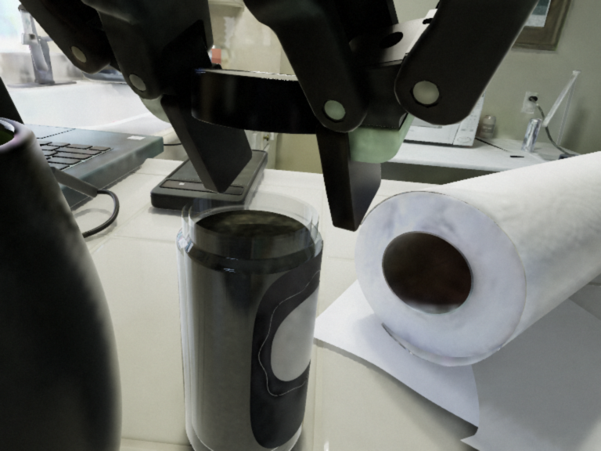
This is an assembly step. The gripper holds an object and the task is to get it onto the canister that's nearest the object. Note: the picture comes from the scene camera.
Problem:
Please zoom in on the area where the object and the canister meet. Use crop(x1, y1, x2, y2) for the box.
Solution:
crop(110, 10, 430, 330)
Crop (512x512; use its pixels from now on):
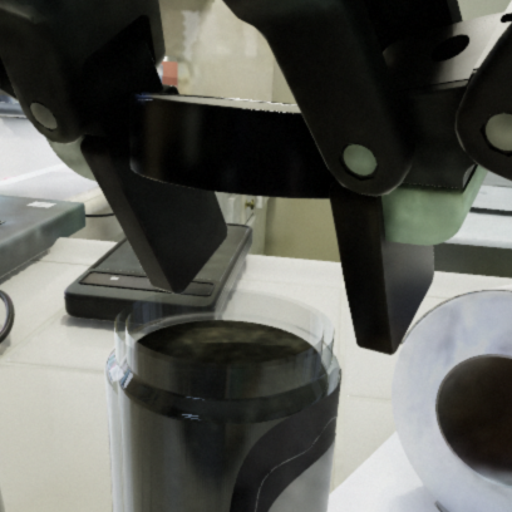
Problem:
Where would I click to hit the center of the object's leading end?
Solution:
[261, 175]
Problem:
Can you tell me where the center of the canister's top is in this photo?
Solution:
[226, 349]
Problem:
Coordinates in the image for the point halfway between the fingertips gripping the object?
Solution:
[291, 290]
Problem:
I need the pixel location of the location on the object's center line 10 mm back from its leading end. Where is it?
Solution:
[265, 115]
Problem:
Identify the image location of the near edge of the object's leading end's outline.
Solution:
[264, 197]
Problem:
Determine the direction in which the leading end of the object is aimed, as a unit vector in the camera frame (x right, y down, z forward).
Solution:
[-0.09, 0.92, 0.38]
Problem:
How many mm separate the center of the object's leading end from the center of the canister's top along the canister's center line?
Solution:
31 mm
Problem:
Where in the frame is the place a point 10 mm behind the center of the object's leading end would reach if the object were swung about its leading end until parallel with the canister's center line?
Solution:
[264, 115]
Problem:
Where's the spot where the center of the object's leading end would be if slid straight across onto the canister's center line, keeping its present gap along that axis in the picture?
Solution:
[231, 179]
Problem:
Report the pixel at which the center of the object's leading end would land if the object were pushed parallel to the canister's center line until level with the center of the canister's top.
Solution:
[254, 336]
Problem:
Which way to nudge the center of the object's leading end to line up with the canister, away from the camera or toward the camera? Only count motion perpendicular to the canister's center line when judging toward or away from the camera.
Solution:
Toward
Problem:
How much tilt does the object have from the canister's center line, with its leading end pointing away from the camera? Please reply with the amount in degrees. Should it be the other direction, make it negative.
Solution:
-0.7
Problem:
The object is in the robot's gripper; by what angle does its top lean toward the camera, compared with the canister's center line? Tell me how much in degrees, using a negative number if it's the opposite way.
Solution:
-0.7
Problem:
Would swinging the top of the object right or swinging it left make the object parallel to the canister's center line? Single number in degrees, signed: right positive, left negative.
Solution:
-0.7
